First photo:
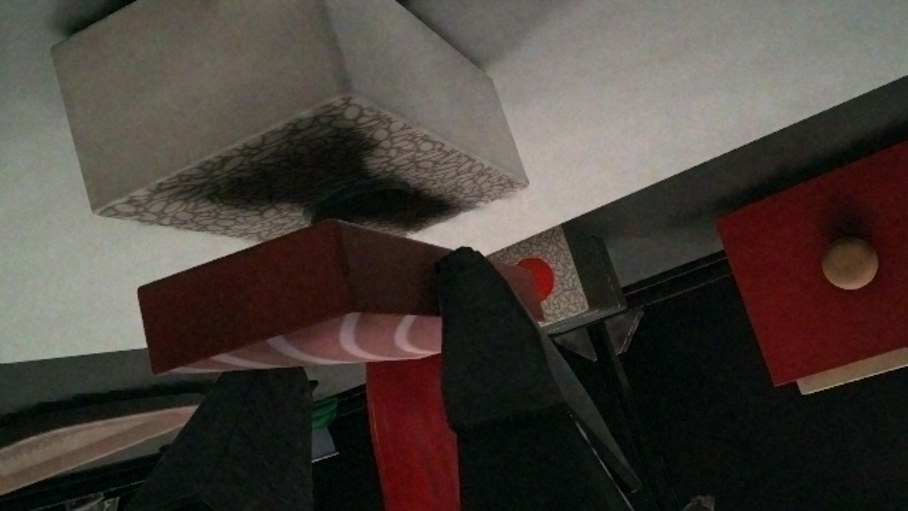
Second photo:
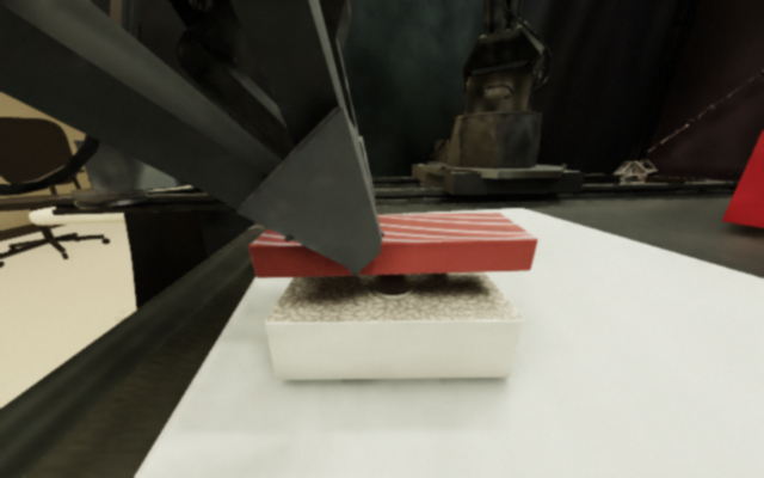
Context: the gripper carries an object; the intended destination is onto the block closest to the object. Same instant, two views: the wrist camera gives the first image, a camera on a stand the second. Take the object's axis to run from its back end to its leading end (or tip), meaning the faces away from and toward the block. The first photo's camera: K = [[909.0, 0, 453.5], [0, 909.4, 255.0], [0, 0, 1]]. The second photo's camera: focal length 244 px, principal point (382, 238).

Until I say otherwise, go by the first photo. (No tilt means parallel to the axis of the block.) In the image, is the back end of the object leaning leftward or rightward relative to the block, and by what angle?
Leftward, 4°
